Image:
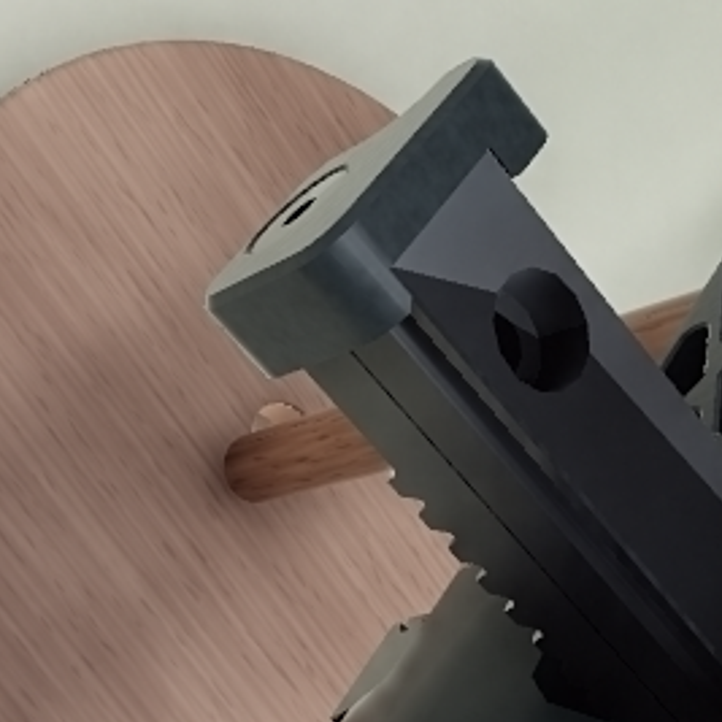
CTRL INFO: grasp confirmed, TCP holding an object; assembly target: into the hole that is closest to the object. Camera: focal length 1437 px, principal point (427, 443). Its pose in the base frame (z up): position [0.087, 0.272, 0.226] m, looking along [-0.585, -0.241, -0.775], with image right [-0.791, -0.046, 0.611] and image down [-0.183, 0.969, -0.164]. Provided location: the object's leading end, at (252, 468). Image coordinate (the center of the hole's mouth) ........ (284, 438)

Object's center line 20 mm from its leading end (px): (315, 451)
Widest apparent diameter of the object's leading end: 70 px
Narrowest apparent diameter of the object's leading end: 60 px
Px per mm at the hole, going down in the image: 5.7
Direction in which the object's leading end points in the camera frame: [-0.60, 0.15, 0.79]
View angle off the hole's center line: 34°
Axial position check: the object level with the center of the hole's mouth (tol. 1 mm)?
Yes
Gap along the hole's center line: 0.3 mm
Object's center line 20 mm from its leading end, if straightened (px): (317, 450)
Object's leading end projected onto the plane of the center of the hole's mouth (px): (251, 469)
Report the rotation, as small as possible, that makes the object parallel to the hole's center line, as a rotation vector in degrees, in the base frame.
[1, -1, 0]
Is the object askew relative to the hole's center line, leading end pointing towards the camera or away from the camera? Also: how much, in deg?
Away, 1°
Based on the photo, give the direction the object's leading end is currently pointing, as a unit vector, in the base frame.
[-0.02, -0.01, -1.00]
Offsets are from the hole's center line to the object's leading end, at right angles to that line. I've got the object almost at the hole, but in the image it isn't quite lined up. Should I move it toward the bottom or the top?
top
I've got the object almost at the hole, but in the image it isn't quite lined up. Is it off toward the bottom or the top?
bottom
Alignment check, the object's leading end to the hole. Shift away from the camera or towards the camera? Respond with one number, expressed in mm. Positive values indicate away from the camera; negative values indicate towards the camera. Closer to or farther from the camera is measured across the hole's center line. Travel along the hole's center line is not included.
8.2
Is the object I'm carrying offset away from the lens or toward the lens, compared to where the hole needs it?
It's offset toward the lens.
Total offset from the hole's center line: 8.9 mm
